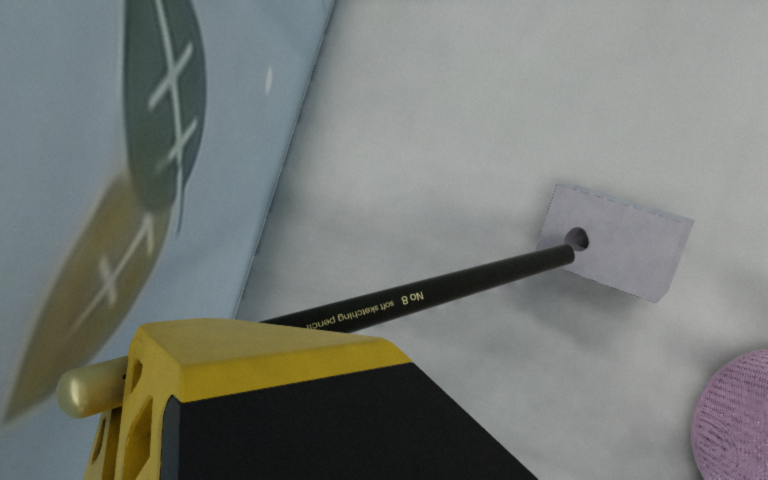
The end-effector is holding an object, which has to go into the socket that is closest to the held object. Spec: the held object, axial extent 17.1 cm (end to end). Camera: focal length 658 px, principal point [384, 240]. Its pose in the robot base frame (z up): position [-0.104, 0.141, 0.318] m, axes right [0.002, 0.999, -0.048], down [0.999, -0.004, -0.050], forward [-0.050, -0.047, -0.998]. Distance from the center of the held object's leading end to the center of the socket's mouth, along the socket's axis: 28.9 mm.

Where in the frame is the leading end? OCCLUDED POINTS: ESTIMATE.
[565, 254]

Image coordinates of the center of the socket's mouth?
[576, 239]

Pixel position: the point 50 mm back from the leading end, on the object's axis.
[490, 275]

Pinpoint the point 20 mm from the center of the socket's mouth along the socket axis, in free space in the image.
[562, 242]

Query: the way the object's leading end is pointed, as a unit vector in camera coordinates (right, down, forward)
[0.64, -0.11, 0.76]

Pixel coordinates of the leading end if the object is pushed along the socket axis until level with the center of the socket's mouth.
[584, 248]

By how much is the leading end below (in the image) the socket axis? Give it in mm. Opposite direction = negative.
3.3

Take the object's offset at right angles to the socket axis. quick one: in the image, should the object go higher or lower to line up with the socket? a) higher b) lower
a

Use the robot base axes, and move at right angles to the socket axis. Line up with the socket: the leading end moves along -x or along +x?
-x

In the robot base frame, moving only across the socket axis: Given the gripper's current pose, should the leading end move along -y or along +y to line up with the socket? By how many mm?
-y, 2.8 mm

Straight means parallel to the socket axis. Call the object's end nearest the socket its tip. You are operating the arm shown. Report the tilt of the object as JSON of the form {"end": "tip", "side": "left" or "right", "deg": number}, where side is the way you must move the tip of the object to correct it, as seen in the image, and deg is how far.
{"end": "tip", "side": "left", "deg": 10}

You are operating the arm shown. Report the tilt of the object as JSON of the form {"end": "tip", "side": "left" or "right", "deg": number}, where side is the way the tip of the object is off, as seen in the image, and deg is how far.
{"end": "tip", "side": "right", "deg": 10}

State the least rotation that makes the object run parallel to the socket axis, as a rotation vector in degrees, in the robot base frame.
[-10, -3, 0]

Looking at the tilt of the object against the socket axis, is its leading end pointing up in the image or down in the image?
Up

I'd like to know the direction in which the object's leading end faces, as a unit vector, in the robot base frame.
[-0.14, 0.60, -0.79]
